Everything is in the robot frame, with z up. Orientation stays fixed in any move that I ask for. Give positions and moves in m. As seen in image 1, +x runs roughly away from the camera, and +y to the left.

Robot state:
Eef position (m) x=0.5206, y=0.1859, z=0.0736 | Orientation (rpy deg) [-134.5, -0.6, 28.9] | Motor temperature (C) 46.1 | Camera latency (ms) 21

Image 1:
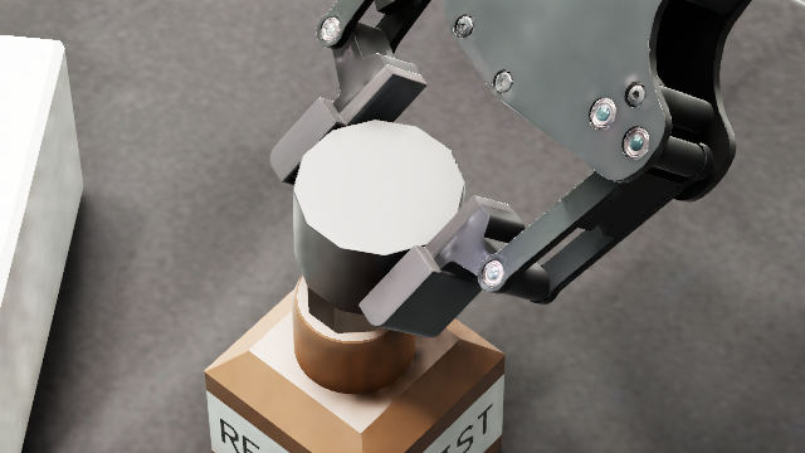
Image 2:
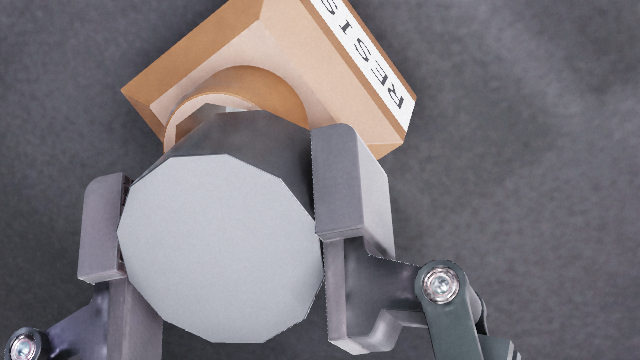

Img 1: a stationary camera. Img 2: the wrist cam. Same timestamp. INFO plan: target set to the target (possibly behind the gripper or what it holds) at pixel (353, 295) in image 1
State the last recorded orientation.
[-134.5, -0.6, 28.9]

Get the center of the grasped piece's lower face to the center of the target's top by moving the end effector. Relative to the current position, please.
x=-0.0088, y=0.0050, z=-0.0039
